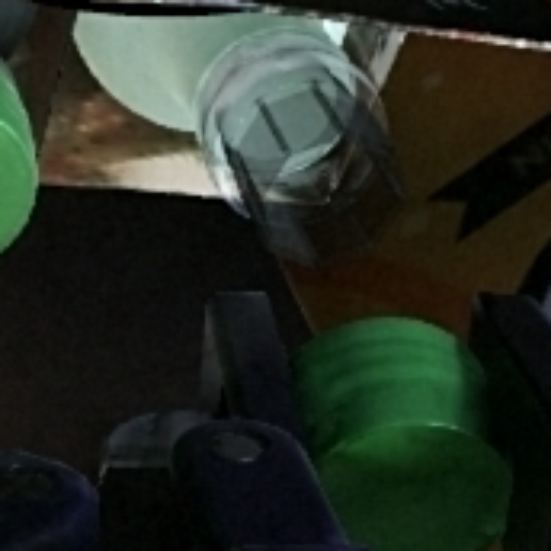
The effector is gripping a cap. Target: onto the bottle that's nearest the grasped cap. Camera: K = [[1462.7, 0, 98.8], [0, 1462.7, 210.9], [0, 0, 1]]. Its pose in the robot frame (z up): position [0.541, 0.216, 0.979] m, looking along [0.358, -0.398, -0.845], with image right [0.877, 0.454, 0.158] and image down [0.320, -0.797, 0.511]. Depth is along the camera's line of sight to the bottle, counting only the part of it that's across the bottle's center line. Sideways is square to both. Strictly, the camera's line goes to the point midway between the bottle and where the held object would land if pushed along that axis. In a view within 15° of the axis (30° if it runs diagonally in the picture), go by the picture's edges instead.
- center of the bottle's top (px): x=330, y=200
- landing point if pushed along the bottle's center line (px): x=300, y=257
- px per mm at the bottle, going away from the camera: 6.3

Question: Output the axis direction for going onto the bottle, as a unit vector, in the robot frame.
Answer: [0.00, 0.00, -1.00]

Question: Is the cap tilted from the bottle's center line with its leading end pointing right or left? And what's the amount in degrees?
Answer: right, 9°

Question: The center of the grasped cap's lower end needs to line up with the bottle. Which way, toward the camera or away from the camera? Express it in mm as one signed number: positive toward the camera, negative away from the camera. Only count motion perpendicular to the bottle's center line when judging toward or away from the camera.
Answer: +6
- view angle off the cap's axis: 42°
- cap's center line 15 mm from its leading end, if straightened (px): x=419, y=490

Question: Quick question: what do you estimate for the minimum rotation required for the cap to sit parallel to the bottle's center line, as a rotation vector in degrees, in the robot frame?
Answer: [-6, 7, 0]

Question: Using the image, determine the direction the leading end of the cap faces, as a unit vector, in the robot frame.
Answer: [0.12, 0.11, -0.99]

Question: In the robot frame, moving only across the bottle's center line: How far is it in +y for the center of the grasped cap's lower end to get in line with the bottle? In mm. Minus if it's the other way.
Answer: +9
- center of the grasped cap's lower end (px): x=374, y=401
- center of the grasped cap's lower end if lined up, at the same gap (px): x=410, y=339
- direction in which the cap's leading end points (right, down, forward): [-0.01, -0.55, 0.83]
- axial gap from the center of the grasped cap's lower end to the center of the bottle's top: 31 mm

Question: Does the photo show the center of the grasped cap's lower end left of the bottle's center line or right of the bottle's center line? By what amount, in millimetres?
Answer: left, 7 mm

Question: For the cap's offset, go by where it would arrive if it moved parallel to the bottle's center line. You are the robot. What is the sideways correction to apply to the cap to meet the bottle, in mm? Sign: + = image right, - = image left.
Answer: +7 mm
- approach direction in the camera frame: [-0.16, -0.51, 0.84]
